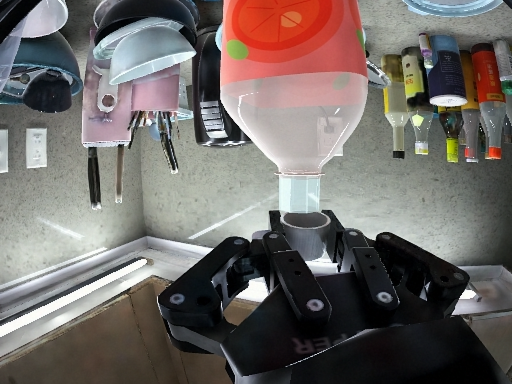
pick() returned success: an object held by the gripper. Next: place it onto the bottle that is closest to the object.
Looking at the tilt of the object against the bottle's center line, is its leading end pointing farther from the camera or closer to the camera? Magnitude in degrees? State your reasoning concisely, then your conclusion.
Leading end at [305, 218]
20 mm back along its center line: [303, 245]
If it were straight, that would be at [304, 247]
The difference has a component of 1.6 px farther from the camera
At about 0.54 px/mm, that's 1.6 / 0.54 = 3.0 mm
Its back end leans asin(3.0 / 20) = 9° that way, so its leading end points closer to the camera
Answer: 9° closer
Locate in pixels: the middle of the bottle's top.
[299, 208]
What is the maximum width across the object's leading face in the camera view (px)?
50
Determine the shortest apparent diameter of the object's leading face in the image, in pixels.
19
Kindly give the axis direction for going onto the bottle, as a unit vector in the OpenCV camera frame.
[-0.01, -0.99, -0.14]
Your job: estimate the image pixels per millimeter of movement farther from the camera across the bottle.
0.3
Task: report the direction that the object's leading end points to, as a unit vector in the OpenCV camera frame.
[-0.01, -0.96, -0.29]
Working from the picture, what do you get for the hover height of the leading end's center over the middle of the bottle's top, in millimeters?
5.0
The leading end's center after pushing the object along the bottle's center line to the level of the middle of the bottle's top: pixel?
[305, 210]
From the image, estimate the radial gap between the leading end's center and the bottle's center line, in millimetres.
6.3
